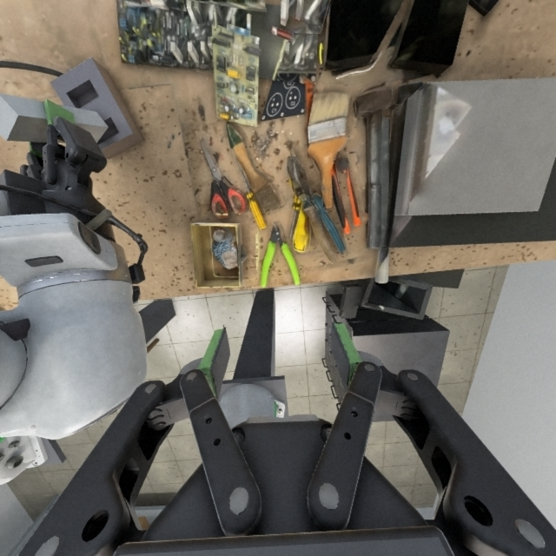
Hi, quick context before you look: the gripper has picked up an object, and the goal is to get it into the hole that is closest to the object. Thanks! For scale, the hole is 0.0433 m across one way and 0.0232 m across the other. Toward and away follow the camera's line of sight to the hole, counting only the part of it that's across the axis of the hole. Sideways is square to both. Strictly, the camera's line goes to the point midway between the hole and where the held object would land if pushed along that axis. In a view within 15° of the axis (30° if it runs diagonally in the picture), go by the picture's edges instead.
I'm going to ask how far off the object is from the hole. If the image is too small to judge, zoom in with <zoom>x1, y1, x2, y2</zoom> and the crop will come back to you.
<zoom>0, 0, 210, 210</zoom>
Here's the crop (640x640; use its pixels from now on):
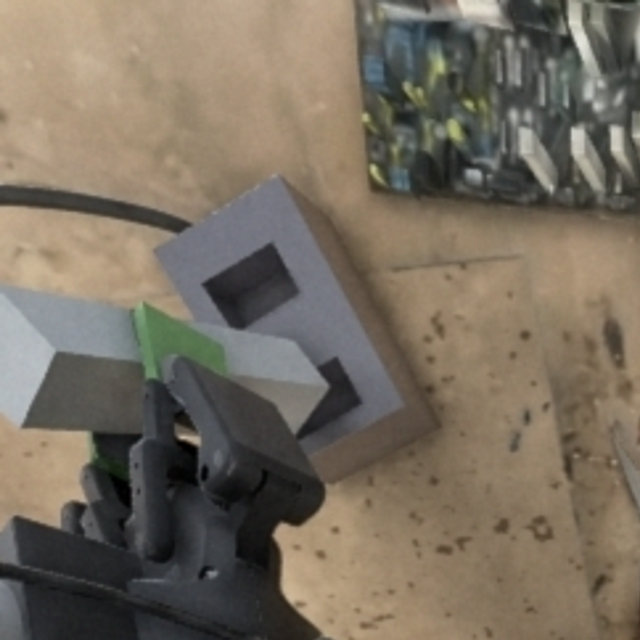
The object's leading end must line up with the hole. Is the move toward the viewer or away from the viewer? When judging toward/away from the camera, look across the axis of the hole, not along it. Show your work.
Leading end at (291, 393), hole at (316, 399)
Gap along the axis ≈ 11.1 mm
Pushed straight in, it lands at (310, 402)
Its miss has a component of 6.2 px away from the viewer
Scale that way ≈ 2.2 px/mm
Offset = 6.2 / 2.2 = 2.8 mm
Answer: toward
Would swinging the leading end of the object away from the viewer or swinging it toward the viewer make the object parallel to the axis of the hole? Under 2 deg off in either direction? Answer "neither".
neither
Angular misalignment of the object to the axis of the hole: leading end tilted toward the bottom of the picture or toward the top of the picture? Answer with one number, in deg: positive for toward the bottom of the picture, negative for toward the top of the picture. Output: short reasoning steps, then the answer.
Leading end at (291, 393)
50 mm back along its center line: (186, 381)
If it were straight, that would be at (187, 343)
The difference has a component of 36.6 px toward the bottom of the picture
At about 2.56 px/mm, that's 36.6 / 2.56 = 14.3 mm
Its back end leans asin(14.3 / 50) = 17° that way, so its leading end points toward the top of the picture
Answer: -17
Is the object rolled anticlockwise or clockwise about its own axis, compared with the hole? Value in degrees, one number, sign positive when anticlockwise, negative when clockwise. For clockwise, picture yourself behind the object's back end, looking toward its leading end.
8
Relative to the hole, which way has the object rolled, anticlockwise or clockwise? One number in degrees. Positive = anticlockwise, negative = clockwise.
8
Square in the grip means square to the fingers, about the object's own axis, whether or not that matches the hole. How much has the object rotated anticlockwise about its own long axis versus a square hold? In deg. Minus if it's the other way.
3
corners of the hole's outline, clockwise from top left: (267, 394), (337, 355), (365, 404), (296, 442)
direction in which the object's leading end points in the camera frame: [0.13, -0.53, 0.84]
